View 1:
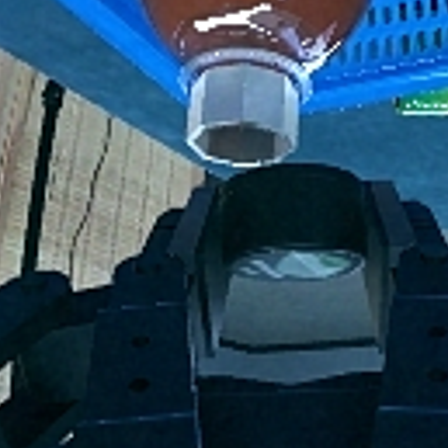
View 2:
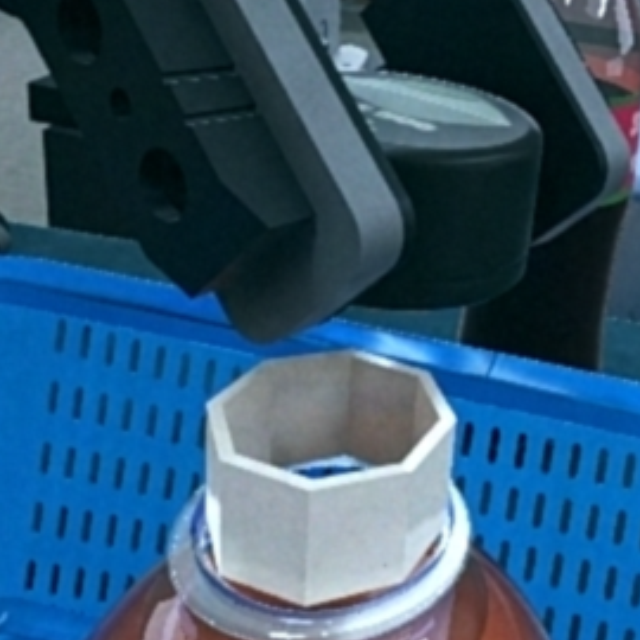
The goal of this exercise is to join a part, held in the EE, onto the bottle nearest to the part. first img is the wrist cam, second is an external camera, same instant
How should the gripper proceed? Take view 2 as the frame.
Swing the part's rear end 3 degrees left and 2 degrees closer to the camera, pivoting on its leading end. Move the part 4.7 mm left and 12.7 mm closer to the camera. Then slide it straight on.
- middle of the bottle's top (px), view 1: [241, 145]
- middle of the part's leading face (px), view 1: [292, 189]
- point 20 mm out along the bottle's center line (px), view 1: [235, 228]
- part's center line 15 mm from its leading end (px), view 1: [294, 257]
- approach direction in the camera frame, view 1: [0.01, -0.93, 0.37]
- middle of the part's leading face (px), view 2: [389, 250]
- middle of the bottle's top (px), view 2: [334, 412]
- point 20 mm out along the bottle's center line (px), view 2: [343, 240]
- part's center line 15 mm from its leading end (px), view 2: [405, 124]
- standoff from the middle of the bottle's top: 12.9 mm
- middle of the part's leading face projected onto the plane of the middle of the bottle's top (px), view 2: [382, 349]
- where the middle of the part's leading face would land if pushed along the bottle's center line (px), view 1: [294, 135]
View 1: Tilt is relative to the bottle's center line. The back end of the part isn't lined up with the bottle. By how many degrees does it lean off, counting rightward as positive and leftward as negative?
+4°
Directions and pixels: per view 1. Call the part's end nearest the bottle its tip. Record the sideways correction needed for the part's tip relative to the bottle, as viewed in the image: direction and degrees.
Right, 4°
